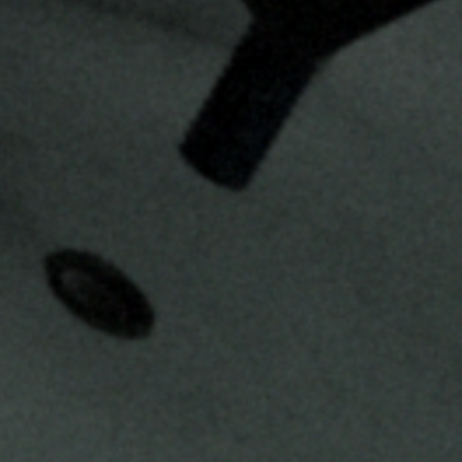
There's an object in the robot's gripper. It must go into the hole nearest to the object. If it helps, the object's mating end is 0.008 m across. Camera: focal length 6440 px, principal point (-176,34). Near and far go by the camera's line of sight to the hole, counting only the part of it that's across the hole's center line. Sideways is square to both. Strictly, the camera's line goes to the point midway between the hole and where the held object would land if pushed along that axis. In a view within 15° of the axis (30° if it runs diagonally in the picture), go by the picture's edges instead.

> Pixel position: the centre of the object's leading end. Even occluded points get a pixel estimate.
(211,168)
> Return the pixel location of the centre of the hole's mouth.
(99,292)
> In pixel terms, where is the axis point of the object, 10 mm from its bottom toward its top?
(260,85)
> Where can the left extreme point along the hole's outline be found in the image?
(62,266)
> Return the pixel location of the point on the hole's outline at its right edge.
(135,318)
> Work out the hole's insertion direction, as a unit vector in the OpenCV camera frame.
[-0.48, 0.74, 0.47]
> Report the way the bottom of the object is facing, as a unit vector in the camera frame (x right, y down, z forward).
[-0.47, 0.83, 0.31]
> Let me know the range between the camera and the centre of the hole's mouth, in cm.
64.9 cm
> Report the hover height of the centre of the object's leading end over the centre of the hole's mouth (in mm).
20 mm
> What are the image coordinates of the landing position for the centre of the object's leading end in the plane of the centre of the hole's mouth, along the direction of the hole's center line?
(108,315)
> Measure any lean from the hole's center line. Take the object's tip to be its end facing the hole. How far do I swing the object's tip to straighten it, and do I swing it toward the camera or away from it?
9°, away from the camera
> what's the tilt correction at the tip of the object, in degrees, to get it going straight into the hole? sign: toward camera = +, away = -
-9°
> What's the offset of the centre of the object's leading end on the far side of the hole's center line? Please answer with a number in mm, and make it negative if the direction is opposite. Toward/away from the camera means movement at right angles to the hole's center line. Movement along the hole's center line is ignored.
-3
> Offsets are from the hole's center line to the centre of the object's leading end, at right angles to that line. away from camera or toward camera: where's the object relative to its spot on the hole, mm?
toward camera, 3 mm
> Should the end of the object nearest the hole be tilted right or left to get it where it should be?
left
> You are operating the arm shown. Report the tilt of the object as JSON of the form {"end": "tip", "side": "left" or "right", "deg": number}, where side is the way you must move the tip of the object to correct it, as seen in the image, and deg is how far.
{"end": "tip", "side": "left", "deg": 4}
